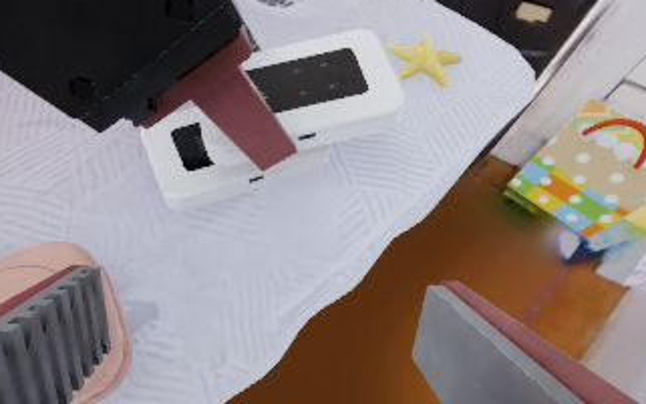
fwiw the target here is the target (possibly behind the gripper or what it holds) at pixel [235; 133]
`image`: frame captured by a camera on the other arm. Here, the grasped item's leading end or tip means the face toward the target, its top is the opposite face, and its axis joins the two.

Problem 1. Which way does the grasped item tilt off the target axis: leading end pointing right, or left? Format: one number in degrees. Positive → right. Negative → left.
6
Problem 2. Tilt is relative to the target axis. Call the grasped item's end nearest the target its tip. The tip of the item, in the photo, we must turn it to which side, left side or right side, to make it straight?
left
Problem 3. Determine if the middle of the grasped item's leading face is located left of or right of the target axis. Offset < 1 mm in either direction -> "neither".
Right
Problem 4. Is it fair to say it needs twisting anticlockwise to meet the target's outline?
Yes
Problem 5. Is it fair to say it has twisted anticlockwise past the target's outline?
No
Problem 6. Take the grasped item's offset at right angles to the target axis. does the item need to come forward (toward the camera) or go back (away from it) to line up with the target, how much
forward, 6.1 mm
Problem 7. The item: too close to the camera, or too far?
Too far
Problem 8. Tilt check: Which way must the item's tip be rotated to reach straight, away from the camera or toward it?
The tip must be rotated 3° toward the camera.
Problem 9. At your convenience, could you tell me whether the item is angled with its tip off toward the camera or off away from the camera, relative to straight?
Away
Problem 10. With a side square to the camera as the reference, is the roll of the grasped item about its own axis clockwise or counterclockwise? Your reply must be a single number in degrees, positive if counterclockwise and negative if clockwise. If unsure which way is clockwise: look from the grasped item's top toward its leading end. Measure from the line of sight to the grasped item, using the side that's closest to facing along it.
11
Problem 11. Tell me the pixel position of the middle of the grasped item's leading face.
x=294, y=107
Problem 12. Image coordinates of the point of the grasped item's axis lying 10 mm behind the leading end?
x=293, y=90
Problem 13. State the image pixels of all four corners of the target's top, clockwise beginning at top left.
x=136, y=121, x=293, y=78, x=337, y=145, x=165, y=200
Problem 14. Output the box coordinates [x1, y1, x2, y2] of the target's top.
[136, 78, 337, 200]
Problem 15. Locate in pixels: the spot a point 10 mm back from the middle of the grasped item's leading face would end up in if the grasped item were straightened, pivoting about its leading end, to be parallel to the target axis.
x=295, y=90
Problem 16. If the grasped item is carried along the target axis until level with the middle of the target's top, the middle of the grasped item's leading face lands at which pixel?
x=292, y=126
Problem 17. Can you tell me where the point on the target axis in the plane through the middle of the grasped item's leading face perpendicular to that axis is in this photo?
x=234, y=114
